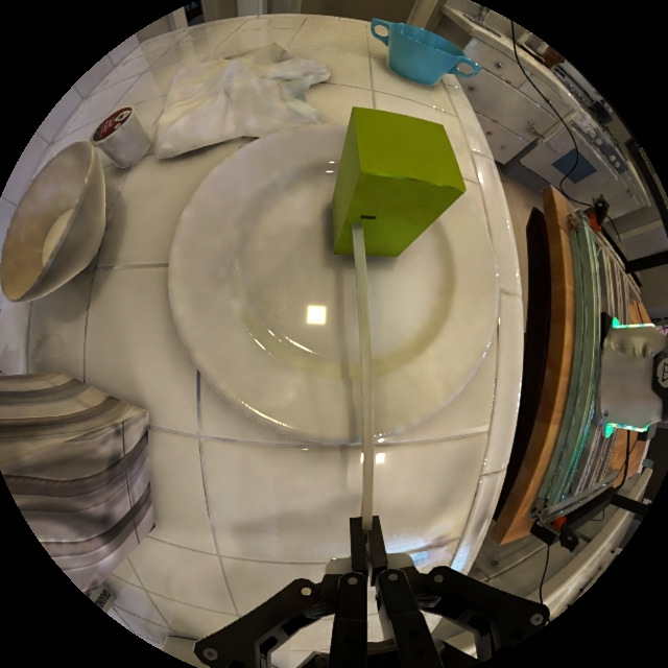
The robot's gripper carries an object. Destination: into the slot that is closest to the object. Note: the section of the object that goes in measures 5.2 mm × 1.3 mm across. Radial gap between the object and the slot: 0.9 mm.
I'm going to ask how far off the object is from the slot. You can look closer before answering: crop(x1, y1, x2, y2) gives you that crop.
crop(310, 180, 420, 290)
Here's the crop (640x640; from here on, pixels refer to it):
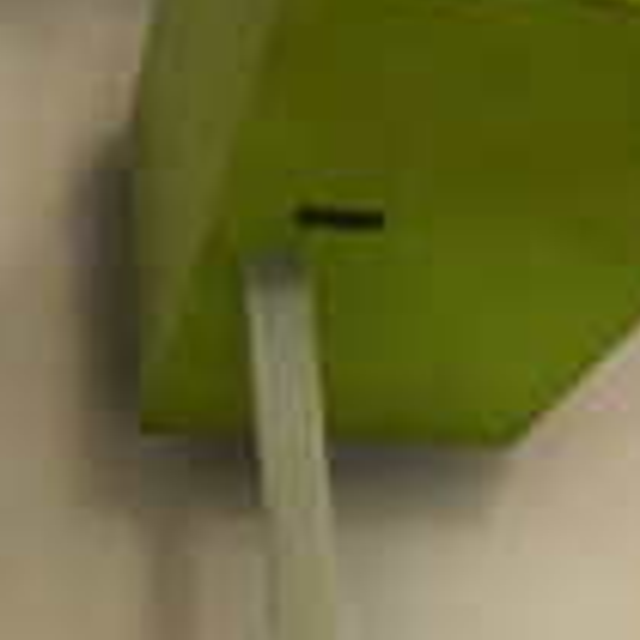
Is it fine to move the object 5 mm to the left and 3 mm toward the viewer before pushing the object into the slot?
No. That move goes the wrong way. Twist the object 19 degrees clockwise, as seen from its back end. Shift the object 5 mm to the right and 3 mm toward the viewer. Then slide it straight in.
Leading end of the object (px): [274, 258]
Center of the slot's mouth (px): [339, 219]
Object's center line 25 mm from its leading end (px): [296, 562]
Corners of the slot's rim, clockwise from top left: [298, 206], [389, 213], [379, 232], [290, 225]
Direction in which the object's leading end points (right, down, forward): [-0.04, -1.00, 0.04]
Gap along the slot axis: 1 mm
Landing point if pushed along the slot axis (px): [273, 244]
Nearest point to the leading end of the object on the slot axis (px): [341, 233]
